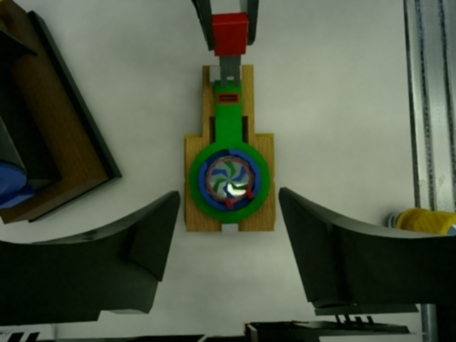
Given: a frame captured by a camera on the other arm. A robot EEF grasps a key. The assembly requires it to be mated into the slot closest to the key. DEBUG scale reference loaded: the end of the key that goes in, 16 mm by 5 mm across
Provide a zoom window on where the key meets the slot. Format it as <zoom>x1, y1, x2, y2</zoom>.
<zoom>170, 0, 290, 120</zoom>
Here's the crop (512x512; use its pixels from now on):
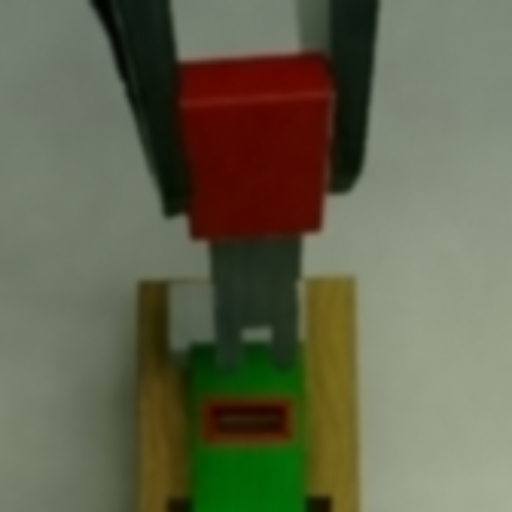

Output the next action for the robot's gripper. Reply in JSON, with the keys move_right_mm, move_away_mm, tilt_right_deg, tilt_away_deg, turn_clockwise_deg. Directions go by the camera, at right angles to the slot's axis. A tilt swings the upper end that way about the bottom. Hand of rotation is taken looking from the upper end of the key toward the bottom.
{"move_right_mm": -2.1, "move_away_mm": 4.5, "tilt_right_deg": 1, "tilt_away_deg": -17, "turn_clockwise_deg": 3}

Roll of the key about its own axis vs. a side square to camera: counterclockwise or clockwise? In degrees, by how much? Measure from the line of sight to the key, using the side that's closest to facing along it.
counterclockwise, 3.3°
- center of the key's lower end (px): (257, 370)
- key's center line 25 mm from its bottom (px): (255, 256)
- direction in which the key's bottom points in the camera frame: [0.02, 0.34, 0.94]
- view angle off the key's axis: 45.8°
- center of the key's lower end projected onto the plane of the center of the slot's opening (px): (256, 438)
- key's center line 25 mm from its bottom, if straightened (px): (257, 293)
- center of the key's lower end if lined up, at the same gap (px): (246, 349)
